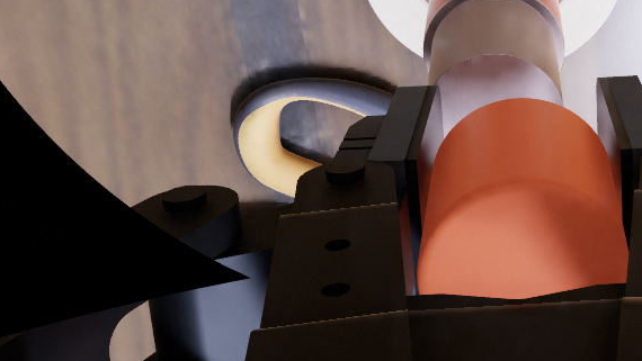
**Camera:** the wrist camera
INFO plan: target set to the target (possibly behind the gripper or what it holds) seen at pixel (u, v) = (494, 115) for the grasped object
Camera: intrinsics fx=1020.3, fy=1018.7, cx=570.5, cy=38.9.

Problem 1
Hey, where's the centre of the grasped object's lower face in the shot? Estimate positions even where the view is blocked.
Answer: (521, 181)

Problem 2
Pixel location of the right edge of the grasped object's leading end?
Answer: (611, 179)

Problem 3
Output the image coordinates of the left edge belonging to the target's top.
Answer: (423, 118)

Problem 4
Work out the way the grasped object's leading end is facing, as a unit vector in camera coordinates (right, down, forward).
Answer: [-0.06, -0.29, 0.95]

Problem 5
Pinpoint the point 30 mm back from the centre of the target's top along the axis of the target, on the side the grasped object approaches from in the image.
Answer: (495, 222)

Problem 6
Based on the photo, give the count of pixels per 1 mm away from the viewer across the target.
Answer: 5.0

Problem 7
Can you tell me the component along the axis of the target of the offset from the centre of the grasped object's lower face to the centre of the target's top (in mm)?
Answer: 23.0

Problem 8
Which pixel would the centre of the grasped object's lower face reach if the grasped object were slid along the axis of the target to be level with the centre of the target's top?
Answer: (518, 104)

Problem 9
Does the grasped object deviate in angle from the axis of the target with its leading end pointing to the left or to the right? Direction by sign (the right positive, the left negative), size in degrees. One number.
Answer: 1

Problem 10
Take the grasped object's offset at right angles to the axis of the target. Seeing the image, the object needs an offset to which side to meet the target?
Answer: The left

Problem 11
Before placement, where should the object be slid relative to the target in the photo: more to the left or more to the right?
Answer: It should be slid more to the left.

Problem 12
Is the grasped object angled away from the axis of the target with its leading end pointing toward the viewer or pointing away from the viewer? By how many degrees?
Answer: 10 degrees away

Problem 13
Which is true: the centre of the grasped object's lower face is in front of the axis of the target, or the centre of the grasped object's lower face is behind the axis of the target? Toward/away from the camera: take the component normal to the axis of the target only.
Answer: In front

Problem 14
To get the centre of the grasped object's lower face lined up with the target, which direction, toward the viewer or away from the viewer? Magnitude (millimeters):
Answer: 2.1 mm away
